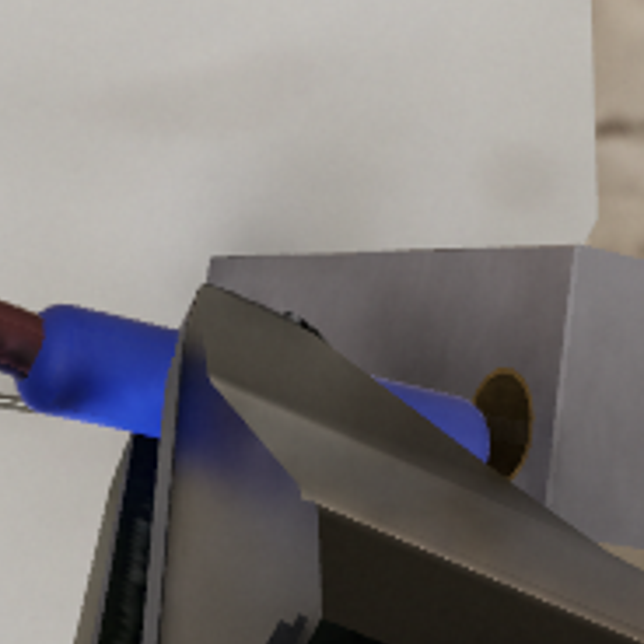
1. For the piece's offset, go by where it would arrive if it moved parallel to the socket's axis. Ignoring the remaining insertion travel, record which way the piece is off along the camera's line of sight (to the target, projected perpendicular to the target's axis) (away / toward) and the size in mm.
Toward, 3.7 mm

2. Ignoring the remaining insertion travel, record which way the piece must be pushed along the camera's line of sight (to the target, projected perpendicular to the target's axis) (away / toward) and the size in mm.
Away, 3.7 mm

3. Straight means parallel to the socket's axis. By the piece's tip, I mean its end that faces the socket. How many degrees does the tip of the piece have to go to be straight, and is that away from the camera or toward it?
2°, toward the camera

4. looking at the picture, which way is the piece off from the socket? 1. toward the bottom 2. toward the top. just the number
1
